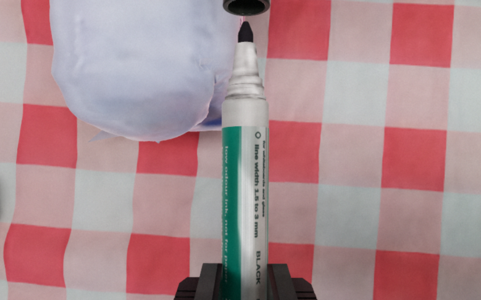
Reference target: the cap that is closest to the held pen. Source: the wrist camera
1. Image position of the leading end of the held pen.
(245, 21)
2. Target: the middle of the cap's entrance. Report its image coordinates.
(246, 7)
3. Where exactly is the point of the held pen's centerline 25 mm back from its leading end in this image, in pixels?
(245, 97)
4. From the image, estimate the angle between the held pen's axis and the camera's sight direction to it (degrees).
71
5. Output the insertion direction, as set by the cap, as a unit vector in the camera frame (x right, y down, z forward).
[0.02, -1.00, 0.00]
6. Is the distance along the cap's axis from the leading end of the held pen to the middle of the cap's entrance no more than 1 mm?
No
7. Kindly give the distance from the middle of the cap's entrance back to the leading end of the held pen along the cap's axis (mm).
6.9
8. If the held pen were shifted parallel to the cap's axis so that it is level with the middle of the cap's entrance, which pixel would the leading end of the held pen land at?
(246, 1)
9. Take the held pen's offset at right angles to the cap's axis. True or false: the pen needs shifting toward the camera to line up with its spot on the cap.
False
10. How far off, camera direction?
4.6 mm too close to the camera.
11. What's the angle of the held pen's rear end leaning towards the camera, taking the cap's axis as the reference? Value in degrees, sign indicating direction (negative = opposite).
-2
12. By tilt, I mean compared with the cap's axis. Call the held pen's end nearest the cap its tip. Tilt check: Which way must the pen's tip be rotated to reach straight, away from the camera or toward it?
The tip must be rotated 2° away from the camera.
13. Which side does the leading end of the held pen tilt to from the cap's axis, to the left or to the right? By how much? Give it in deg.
1 deg left
